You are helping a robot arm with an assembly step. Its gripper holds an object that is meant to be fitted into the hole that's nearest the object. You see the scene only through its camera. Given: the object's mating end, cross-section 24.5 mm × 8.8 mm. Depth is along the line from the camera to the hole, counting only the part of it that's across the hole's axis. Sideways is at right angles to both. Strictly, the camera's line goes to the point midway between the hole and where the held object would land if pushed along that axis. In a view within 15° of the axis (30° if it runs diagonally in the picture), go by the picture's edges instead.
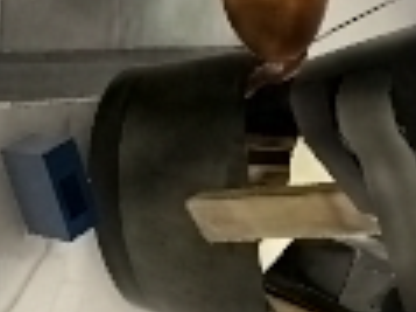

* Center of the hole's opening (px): [73, 195]
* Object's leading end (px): [201, 217]
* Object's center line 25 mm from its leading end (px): [224, 215]
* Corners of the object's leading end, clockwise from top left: [184, 204], [197, 193], [218, 229], [205, 240]
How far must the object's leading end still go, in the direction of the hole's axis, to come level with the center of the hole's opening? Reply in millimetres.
Unclear from this far: probably 81 to 124 mm. A closer look would settle it.
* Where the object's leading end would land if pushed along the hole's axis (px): [73, 196]
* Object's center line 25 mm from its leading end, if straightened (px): [238, 223]
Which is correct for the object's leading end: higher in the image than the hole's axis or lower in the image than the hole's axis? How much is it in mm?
0 mm
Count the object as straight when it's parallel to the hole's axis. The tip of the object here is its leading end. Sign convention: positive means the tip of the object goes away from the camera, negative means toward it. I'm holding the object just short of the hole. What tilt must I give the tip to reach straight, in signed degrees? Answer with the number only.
-22
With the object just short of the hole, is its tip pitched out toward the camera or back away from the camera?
Back away from the camera
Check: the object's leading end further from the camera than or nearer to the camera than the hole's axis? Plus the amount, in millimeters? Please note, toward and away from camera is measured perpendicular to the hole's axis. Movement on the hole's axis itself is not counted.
Unclear from this view: probably between 5 mm nearer and 6 mm further. A closer look or another angle would help.
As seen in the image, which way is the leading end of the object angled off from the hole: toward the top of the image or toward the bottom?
bottom
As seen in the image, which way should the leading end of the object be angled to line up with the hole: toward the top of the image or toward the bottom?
top
